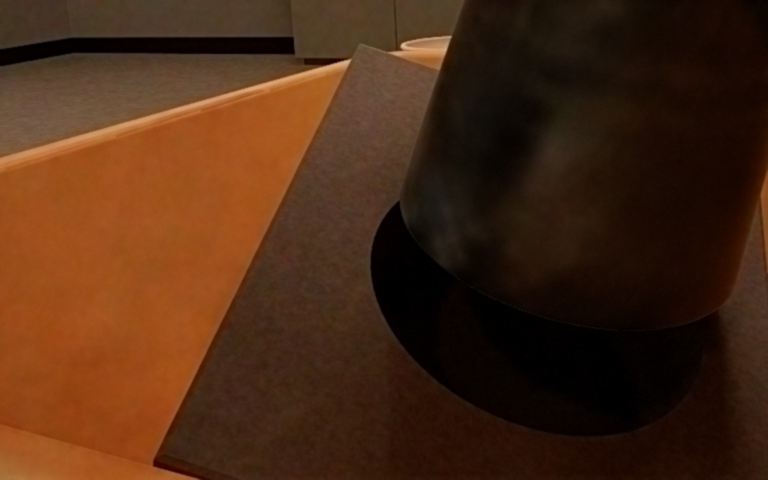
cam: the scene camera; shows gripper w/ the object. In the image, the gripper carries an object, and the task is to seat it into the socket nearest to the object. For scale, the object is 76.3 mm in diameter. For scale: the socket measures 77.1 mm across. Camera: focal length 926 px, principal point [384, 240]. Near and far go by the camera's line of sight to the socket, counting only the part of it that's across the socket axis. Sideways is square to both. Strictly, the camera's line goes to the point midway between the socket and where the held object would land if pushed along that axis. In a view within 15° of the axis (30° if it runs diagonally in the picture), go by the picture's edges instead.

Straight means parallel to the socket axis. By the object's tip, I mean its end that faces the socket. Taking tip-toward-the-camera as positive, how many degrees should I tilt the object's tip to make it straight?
-9 degrees

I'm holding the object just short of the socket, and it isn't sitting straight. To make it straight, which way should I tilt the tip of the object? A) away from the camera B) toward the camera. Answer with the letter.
A

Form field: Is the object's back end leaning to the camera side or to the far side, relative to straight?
The back end leans 9° to the far side.

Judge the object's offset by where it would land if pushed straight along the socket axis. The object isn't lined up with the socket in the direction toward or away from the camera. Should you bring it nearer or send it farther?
Nearer

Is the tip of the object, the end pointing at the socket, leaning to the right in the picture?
Yes
